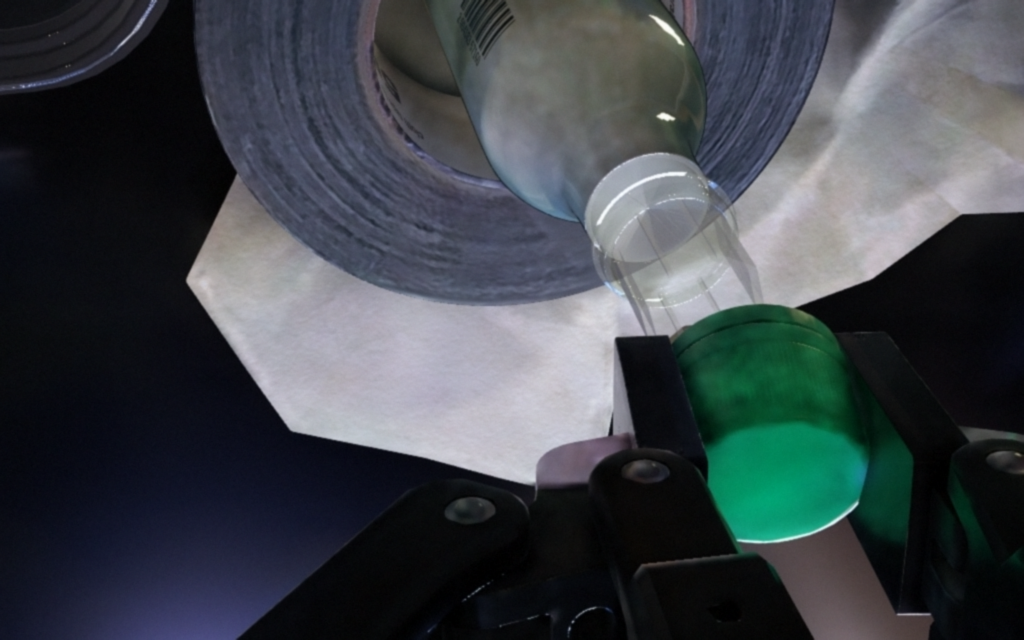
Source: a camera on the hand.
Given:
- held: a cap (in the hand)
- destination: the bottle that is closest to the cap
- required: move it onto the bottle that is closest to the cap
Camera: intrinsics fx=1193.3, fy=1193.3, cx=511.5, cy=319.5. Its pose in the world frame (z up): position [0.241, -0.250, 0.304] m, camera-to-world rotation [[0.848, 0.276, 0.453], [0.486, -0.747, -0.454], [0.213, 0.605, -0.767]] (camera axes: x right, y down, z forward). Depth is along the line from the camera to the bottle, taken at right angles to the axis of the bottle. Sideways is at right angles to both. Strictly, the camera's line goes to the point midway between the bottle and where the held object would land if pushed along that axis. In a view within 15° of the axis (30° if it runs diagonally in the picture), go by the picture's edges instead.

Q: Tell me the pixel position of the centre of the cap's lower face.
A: (749, 371)

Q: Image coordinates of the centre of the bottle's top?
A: (702, 308)

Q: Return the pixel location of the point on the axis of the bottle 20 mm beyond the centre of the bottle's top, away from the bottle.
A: (748, 389)

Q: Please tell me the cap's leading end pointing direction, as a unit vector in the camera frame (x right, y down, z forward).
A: [-0.01, -0.67, 0.74]

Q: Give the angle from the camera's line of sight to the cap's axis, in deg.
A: 46°

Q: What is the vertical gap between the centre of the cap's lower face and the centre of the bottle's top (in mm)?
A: 25 mm

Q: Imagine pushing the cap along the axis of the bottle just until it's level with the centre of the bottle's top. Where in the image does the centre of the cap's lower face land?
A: (691, 269)

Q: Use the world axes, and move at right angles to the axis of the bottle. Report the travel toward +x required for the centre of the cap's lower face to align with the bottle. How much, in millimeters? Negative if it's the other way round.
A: 6

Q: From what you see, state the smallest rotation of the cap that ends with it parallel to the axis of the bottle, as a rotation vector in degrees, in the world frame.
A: [-9, 9, 0]

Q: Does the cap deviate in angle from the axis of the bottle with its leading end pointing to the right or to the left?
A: right

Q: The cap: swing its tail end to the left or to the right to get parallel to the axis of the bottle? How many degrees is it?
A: right, 12°

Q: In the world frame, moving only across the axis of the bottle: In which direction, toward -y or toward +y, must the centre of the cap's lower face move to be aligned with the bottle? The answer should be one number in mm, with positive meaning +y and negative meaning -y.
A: -6

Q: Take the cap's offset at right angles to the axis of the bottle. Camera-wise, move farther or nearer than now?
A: Farther

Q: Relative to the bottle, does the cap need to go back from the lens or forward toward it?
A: Back from the lens, 8 mm.

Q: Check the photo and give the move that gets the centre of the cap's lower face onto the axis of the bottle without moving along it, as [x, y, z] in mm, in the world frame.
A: [6.3, -5.6, 0.0]
